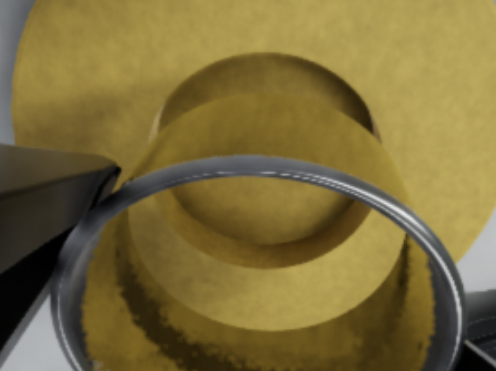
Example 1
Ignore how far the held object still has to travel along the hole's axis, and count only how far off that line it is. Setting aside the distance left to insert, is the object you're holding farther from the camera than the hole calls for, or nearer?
Farther
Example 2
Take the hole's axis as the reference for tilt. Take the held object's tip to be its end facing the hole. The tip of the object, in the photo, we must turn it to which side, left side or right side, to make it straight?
left
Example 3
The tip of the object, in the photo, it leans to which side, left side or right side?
right
